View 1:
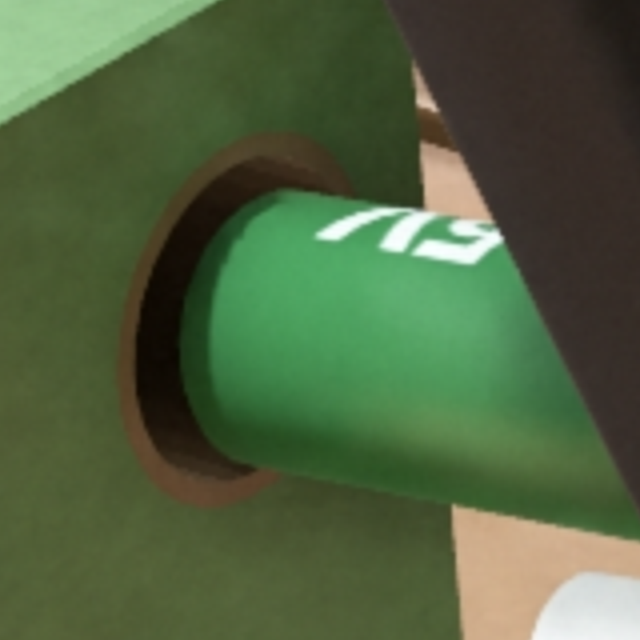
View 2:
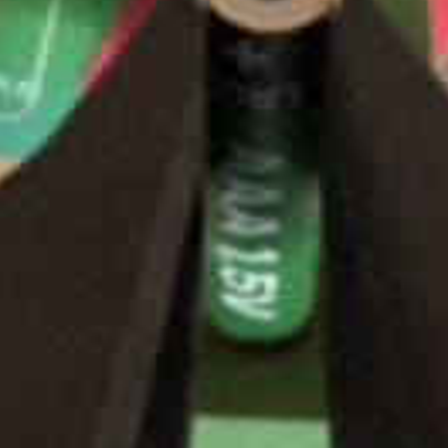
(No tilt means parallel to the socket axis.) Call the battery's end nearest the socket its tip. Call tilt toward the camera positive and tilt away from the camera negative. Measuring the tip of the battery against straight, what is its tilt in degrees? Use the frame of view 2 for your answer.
-5°

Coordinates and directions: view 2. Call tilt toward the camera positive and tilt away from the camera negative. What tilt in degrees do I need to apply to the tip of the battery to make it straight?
+5°
